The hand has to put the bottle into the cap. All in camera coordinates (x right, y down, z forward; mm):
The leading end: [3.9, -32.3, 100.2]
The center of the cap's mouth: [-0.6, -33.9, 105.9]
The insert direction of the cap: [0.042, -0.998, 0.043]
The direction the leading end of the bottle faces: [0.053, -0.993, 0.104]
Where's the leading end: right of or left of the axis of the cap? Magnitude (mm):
right, 5 mm
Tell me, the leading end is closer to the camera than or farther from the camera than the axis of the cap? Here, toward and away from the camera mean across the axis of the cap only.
closer
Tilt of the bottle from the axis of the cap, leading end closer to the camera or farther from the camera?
farther
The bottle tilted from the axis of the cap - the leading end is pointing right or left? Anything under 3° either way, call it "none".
none
